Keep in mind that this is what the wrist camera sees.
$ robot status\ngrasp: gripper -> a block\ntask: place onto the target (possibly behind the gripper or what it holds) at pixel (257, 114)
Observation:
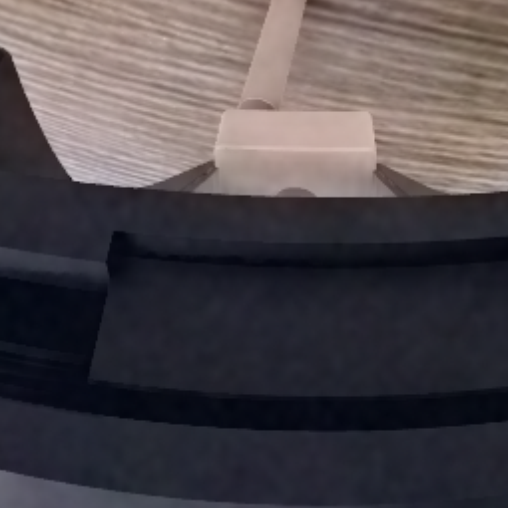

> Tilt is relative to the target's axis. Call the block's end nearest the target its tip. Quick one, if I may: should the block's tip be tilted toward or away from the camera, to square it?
Toward

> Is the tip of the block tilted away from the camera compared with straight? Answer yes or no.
yes

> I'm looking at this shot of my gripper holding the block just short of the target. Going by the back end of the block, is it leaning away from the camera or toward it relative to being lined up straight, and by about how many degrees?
Toward the camera, 14°

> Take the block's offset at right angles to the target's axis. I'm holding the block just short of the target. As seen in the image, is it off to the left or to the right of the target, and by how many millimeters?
To the right, 11 mm

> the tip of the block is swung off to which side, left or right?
left

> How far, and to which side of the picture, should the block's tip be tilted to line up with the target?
4° to the right

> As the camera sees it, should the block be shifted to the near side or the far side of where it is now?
the near side
